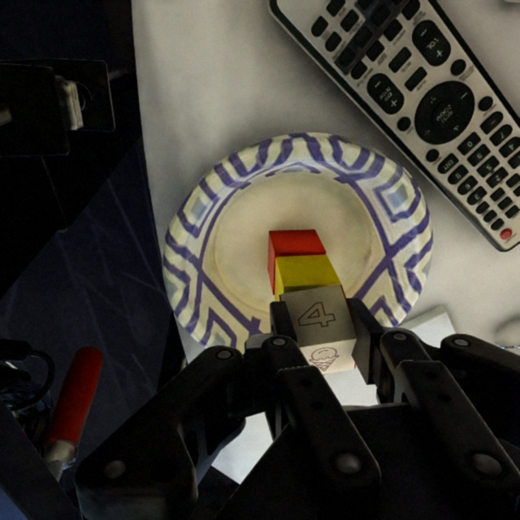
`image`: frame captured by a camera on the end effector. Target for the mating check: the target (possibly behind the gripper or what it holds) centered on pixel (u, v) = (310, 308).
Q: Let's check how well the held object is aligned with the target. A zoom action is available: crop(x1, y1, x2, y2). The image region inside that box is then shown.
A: crop(210, 210, 390, 390)
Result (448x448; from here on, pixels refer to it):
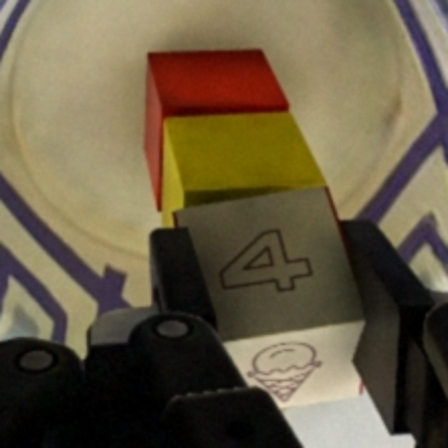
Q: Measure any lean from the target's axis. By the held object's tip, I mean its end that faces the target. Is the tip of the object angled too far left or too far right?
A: Too far right
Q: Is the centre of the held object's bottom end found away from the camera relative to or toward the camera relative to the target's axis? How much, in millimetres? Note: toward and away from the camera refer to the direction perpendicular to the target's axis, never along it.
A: Toward, 6 mm
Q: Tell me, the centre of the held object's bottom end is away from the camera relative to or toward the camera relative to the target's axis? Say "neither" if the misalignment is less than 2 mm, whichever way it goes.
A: Toward
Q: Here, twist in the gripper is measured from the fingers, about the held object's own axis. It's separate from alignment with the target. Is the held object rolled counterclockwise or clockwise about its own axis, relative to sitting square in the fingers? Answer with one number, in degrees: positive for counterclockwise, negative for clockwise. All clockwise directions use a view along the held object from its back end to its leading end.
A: 8
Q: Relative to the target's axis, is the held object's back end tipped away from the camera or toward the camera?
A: Away
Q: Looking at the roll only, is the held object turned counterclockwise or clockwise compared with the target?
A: Counterclockwise
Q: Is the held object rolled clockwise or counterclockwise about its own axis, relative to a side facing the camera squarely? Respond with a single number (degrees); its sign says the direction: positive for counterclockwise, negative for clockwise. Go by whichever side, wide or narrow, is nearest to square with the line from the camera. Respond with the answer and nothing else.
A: -5
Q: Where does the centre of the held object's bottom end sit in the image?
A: (251, 239)
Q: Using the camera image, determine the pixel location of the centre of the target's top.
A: (251, 245)
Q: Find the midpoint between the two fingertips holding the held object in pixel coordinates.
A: (257, 267)
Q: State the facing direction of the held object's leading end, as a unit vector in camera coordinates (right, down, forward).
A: [-0.10, -0.73, 0.68]
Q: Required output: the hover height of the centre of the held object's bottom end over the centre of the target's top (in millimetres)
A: 6 mm
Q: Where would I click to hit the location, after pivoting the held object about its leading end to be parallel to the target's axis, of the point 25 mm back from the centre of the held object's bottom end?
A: (282, 328)
